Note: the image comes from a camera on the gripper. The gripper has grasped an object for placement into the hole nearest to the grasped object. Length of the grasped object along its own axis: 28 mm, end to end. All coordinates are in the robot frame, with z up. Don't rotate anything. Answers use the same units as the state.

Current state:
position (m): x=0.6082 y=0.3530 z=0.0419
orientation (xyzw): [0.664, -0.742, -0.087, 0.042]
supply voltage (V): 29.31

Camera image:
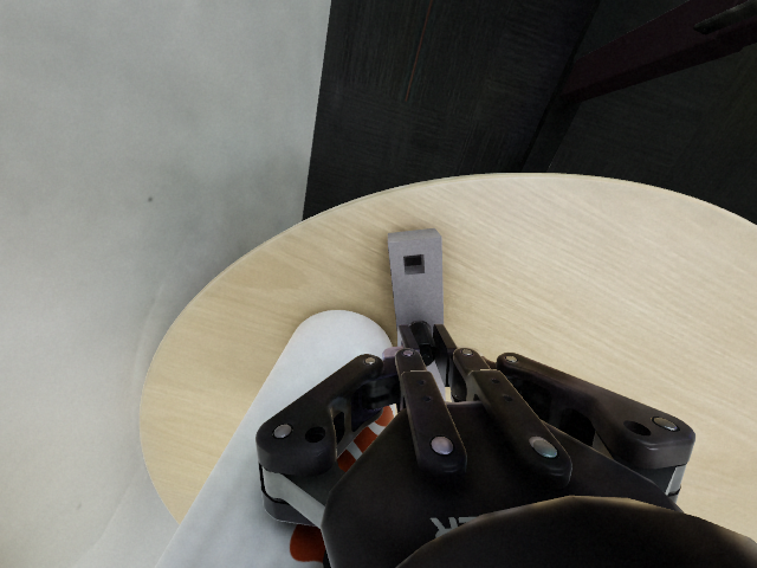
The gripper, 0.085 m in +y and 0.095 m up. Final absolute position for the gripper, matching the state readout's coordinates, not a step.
x=0.6082 y=0.4380 z=0.1369
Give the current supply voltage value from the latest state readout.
29.31 V
